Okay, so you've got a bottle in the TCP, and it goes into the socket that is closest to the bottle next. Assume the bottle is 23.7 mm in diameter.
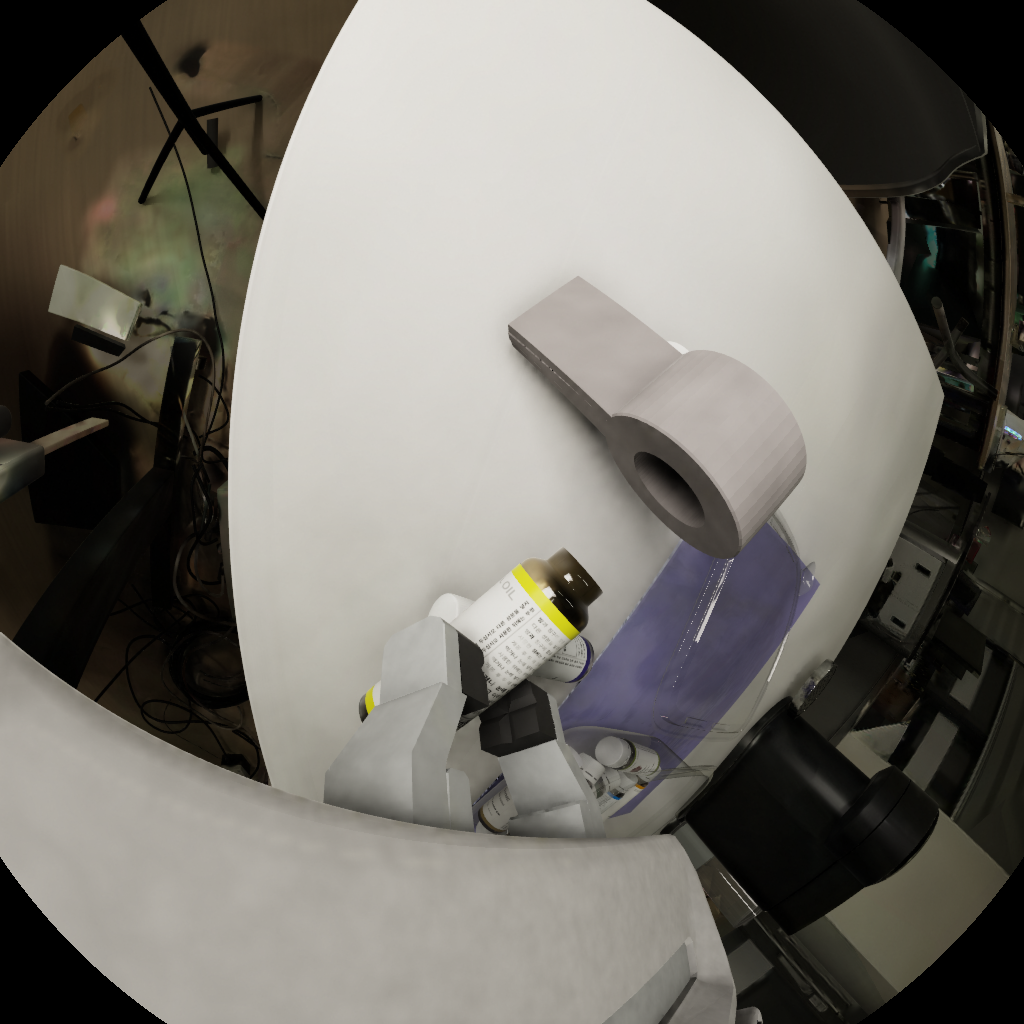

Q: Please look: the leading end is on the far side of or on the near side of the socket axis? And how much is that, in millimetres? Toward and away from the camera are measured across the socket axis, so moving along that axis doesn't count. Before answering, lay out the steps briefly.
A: Leading end at (582, 569), socket at (668, 490)
Gap along the axis ≈ 32.2 mm
Pushed straight in, it lands at (670, 488)
Its miss has a component of 2.4 px to the near side
Scale that way ≈ 1.28 px/mm
Offset = 2.4 / 1.28 = 1.9 mm
=> near side, 1.9 mm

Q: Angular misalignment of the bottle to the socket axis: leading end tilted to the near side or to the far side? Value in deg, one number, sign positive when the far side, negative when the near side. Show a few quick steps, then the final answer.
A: Leading end at (582, 569)
30 mm back along its center line: (494, 645)
If it were straight, that would be at (493, 645)
The difference has a component of 0.4 px to the far side
At about 0.72 px/mm, that's 0.4 / 0.72 = 0.6 mm
Its back end leans asin(0.6 / 30) = 1° that way, so its leading end points to the near side
=> -1
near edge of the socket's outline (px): (682, 477)
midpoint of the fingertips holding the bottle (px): (478, 664)
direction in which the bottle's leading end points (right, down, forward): [0.76, -0.65, 0.03]
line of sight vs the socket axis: 70 degrees
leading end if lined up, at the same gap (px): (582, 570)
